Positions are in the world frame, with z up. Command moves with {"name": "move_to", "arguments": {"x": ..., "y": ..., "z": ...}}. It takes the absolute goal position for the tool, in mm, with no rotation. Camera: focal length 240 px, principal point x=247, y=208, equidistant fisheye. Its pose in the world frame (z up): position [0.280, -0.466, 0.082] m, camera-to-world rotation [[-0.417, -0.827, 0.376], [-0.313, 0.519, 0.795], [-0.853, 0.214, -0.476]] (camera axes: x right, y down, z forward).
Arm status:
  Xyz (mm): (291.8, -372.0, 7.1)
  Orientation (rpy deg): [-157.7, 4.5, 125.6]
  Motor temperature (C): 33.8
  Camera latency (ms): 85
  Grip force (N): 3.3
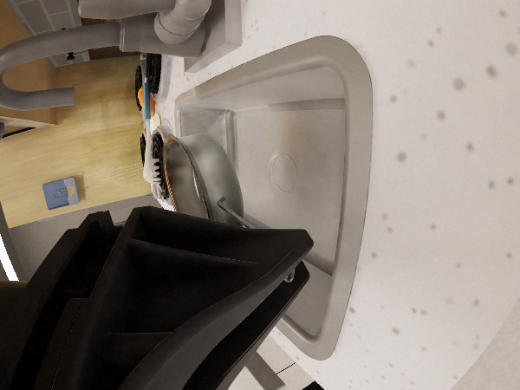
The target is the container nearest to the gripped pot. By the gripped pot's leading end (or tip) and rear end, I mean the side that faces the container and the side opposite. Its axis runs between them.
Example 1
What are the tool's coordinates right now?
(291.8, -372.0, 7.1)

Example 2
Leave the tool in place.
{"name": "move_to", "arguments": {"x": 291.8, "y": -372.0, "z": 7.1}}
